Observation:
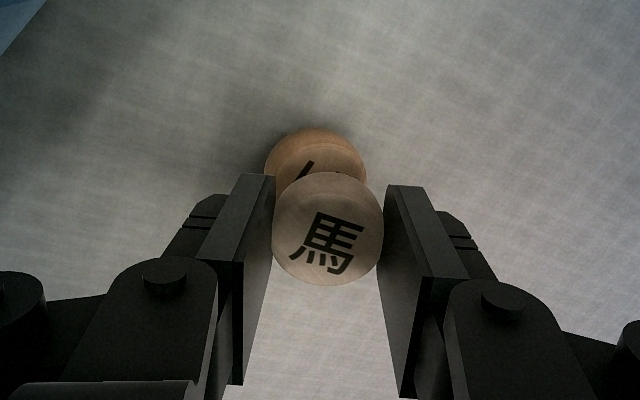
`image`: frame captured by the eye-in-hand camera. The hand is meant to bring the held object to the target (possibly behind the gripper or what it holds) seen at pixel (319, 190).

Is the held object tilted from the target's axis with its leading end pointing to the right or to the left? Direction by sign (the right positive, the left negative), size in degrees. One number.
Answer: 13.3
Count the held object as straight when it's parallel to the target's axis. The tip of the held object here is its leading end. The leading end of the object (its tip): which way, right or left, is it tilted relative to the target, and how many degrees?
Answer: Right, 13.3°
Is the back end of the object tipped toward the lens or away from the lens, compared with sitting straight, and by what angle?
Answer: Toward the lens, 7.2°
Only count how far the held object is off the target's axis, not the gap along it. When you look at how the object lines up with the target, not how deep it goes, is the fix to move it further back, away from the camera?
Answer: No
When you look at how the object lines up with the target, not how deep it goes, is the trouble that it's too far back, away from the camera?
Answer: Yes
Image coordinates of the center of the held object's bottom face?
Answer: (327, 217)
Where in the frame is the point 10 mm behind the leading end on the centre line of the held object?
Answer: (326, 243)
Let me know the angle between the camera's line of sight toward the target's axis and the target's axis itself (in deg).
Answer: 34.2°
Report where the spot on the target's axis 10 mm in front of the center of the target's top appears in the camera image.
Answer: (329, 214)
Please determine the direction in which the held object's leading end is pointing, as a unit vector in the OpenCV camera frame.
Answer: [0.03, -0.51, 0.86]
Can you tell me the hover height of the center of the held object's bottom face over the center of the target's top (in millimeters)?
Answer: 7.4 mm
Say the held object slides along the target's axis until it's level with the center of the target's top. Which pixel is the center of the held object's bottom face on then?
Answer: (320, 200)
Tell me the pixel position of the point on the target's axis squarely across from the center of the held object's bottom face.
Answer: (326, 207)
